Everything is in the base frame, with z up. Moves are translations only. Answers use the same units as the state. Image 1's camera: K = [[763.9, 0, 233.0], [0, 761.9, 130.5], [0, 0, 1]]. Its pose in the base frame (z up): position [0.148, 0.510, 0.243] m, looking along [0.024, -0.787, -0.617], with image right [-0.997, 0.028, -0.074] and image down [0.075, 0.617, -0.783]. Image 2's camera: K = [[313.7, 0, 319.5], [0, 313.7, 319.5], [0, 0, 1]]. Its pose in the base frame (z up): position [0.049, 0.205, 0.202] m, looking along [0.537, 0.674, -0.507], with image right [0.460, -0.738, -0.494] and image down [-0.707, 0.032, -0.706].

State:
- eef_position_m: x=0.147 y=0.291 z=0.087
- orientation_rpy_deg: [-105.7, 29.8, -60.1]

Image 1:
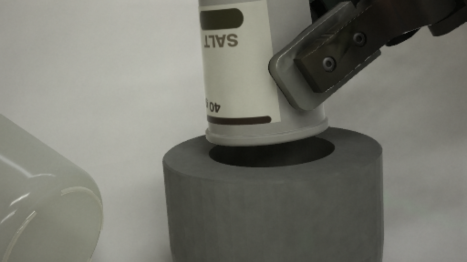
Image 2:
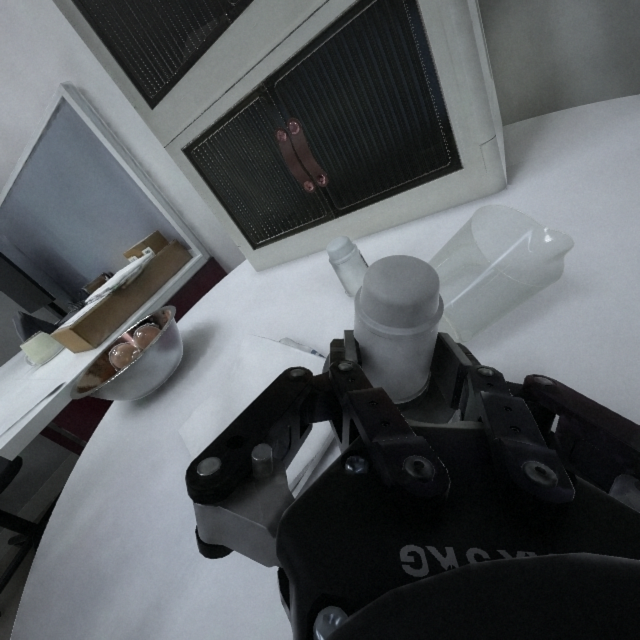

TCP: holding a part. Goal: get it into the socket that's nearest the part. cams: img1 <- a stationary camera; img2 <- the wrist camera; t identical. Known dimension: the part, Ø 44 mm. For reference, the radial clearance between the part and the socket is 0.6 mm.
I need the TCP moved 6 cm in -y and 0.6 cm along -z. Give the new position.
x=0.147 y=0.231 z=0.081
